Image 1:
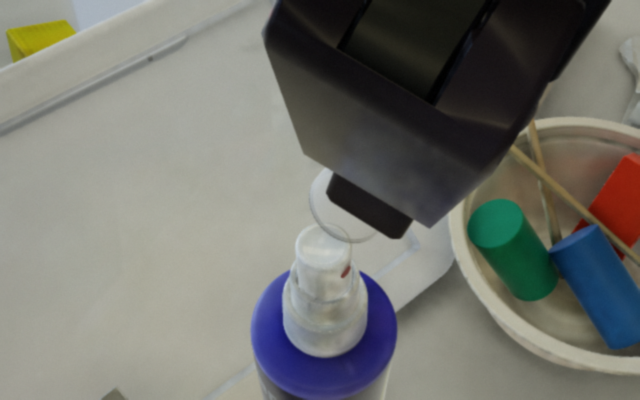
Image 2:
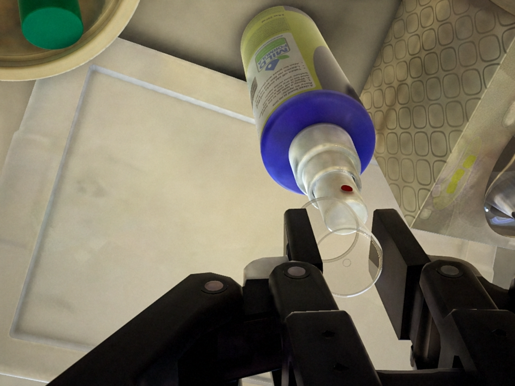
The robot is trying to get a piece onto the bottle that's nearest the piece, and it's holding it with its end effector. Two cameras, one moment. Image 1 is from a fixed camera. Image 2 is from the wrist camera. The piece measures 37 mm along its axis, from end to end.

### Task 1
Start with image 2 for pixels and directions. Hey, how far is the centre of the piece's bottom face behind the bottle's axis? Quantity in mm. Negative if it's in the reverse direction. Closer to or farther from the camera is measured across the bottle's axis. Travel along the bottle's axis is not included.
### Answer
-5
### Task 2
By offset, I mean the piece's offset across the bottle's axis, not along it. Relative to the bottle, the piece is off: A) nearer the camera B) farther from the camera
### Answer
A
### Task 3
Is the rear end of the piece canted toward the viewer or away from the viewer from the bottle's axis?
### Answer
Toward
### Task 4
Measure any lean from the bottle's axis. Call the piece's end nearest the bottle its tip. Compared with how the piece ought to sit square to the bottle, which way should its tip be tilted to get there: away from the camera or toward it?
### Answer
Toward it
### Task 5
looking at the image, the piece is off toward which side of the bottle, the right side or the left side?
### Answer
the left side
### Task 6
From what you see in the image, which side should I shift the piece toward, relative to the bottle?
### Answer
The right
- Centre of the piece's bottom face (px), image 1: [347, 204]
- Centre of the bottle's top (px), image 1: [323, 244]
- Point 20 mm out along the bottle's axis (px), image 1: [324, 204]
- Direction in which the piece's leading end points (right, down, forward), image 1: [-0.36, 0.42, 0.84]
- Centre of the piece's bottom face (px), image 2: [325, 229]
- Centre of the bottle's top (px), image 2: [346, 218]
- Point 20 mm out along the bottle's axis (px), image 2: [360, 253]
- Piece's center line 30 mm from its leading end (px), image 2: [342, 255]
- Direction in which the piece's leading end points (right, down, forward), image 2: [-0.04, -0.19, 0.98]
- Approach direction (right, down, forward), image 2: [-0.09, -0.54, 0.83]
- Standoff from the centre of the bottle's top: 9 mm
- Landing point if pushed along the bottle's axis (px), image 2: [320, 214]
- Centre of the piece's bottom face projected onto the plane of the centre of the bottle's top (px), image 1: [346, 223]
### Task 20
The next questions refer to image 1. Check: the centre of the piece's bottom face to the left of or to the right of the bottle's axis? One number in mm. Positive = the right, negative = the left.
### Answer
6
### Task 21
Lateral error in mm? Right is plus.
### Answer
6 mm
